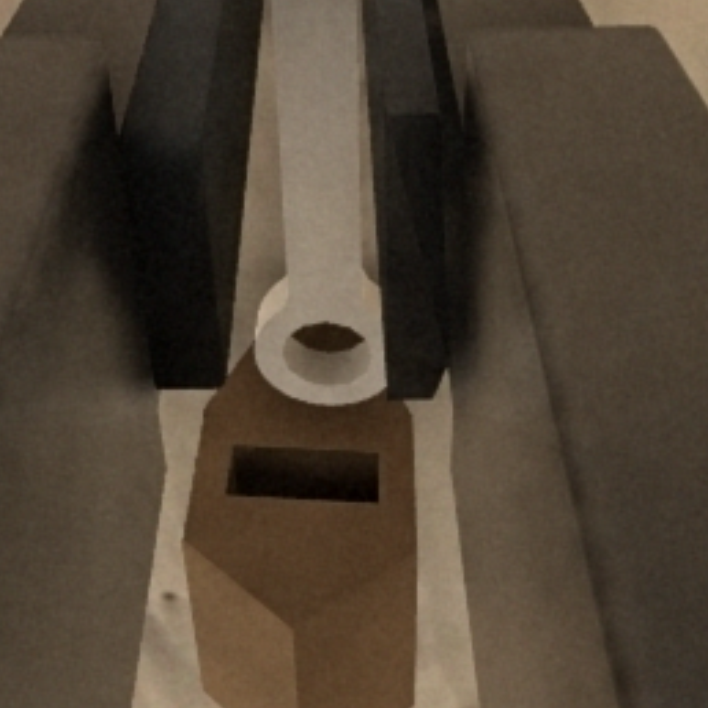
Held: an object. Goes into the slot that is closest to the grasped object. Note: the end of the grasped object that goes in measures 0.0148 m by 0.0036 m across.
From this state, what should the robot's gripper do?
Move the object 3.3 mm left and 1.8 mm to the near side. Then push it straight in.
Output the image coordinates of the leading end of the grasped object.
(329, 388)
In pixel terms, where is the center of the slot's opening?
(303, 473)
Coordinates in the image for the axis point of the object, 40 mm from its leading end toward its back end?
(316, 79)
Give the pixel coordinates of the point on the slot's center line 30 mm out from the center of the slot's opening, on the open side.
(291, 276)
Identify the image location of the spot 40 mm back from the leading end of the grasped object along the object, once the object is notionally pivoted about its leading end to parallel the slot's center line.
(318, 88)
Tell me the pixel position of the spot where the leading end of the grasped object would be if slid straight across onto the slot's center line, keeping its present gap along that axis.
(299, 407)
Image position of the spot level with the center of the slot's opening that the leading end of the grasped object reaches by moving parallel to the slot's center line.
(332, 453)
